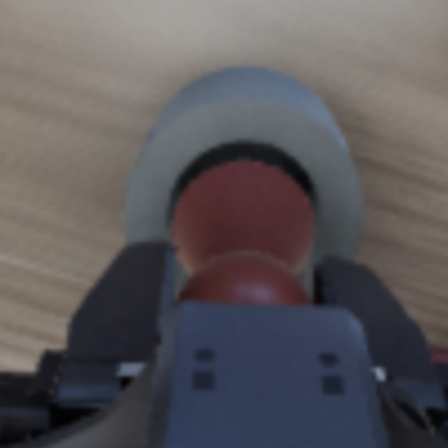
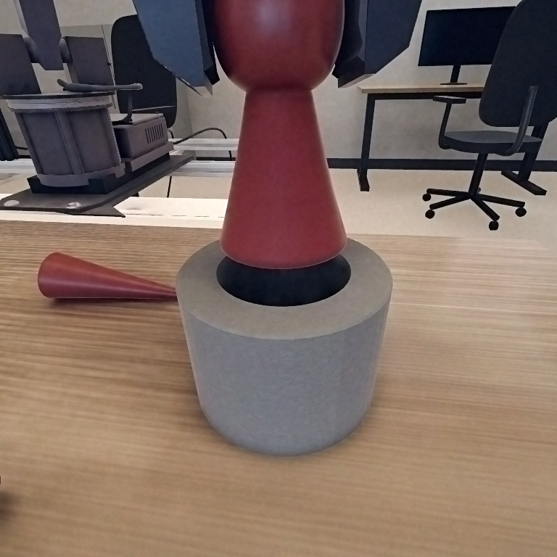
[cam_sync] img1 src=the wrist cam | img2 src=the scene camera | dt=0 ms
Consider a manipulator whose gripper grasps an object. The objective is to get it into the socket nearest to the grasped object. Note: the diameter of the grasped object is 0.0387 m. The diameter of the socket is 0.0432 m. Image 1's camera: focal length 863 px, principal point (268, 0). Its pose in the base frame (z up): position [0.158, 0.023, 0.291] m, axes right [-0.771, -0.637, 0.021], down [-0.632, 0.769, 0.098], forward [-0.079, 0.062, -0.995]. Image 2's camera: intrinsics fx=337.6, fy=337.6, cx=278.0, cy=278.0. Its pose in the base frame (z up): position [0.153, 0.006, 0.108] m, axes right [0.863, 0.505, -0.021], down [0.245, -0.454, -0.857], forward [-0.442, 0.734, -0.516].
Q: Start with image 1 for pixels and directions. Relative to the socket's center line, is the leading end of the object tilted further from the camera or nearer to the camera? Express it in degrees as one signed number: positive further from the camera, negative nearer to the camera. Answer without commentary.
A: -4
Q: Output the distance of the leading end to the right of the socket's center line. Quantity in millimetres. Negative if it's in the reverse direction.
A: -0.1
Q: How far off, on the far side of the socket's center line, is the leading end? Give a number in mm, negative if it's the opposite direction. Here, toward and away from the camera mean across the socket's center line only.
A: -0.1
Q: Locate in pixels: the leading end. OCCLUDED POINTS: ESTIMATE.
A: (243, 225)
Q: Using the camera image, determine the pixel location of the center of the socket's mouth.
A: (244, 215)
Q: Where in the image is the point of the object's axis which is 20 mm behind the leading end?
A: (243, 259)
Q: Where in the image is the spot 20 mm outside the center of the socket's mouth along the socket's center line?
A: (243, 242)
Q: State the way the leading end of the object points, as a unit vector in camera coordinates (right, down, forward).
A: [-0.02, -0.16, 0.99]
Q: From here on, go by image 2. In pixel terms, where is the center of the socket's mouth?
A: (283, 267)
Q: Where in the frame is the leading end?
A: (283, 244)
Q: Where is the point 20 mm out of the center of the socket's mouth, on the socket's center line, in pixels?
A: (282, 208)
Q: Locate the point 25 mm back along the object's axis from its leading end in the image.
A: (281, 161)
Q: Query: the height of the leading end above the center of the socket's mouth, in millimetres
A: 8.1 mm
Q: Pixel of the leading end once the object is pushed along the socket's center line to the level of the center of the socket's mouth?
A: (283, 267)
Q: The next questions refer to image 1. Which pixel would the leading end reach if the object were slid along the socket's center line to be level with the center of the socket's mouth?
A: (244, 215)
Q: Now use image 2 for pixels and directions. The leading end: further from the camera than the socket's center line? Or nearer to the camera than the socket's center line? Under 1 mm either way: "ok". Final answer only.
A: ok
